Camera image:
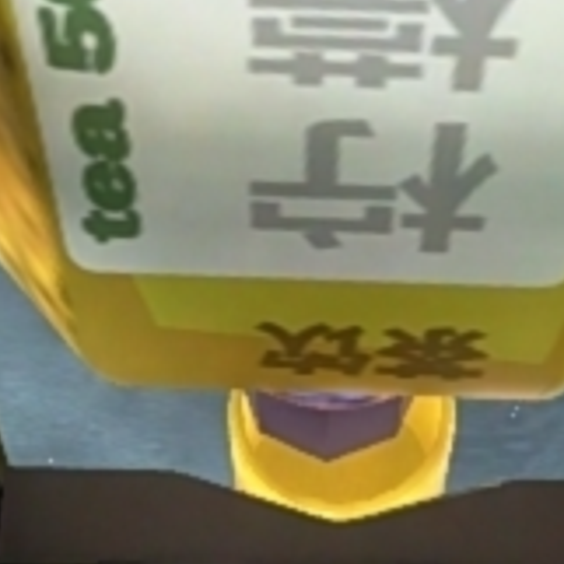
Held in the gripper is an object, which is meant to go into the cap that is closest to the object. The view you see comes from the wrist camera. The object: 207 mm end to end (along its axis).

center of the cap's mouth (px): [342, 403]
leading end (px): [329, 368]
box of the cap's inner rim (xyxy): [243, 315, 439, 501]
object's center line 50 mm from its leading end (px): [340, 146]
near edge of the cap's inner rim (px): [340, 502]
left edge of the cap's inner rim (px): [242, 401]
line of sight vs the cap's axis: 27°
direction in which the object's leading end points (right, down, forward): [-0.03, 0.69, 0.72]
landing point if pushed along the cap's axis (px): [329, 385]
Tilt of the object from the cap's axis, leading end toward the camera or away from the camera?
away
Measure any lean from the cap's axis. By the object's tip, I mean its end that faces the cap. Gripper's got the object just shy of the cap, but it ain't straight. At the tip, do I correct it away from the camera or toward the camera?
Toward
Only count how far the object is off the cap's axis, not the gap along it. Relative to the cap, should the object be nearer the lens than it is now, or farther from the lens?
Nearer
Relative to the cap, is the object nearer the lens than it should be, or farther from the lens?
Farther
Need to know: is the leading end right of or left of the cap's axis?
left
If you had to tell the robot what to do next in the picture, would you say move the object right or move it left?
I'd say move it right.
